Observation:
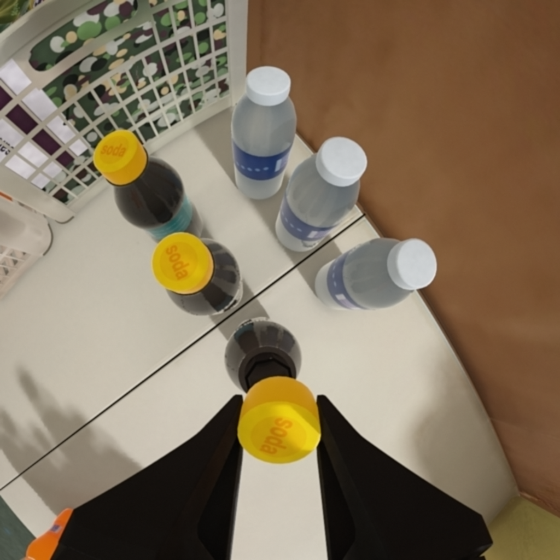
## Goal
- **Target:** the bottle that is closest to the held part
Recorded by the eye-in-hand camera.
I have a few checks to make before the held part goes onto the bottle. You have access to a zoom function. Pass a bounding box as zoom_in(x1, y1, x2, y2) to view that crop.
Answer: zoom_in(210, 320, 350, 460)
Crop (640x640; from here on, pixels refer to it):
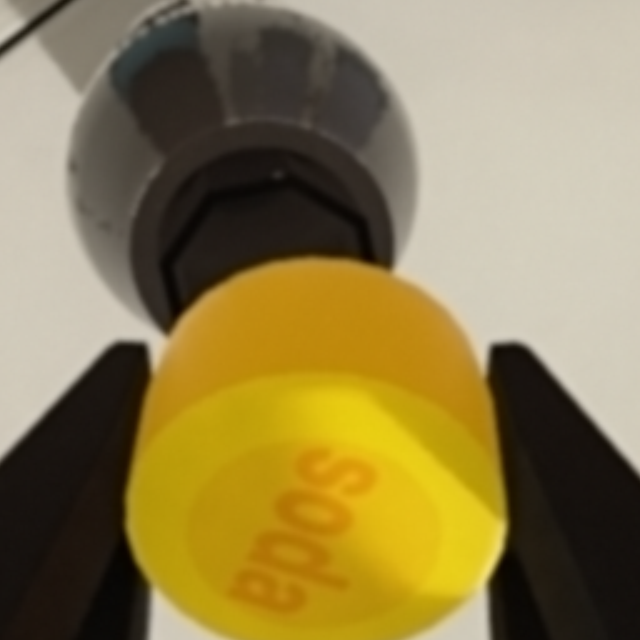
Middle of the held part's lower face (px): (319, 401)
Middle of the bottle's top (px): (271, 283)
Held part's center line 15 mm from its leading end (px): (316, 506)
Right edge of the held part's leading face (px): (481, 366)
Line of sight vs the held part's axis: 33°
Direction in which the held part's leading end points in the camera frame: [0.01, -0.13, 0.99]
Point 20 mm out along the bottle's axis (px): (287, 339)

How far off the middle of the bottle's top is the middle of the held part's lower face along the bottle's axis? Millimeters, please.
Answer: Can't tell exactly when looking along the axis: about 12 to 26 mm. A side view would settle it.
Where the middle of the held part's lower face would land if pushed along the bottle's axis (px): (294, 323)

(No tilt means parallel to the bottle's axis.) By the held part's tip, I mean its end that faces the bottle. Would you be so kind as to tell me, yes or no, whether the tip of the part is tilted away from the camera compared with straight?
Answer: No

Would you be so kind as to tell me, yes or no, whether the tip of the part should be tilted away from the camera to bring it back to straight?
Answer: Yes

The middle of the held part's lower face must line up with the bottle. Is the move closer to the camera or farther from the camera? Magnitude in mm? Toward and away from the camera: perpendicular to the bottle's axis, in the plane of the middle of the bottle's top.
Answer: Closer, 5 mm

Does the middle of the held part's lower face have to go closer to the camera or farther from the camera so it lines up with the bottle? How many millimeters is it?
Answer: Closer, 5 mm

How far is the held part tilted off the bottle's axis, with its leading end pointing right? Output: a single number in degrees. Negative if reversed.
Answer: 10
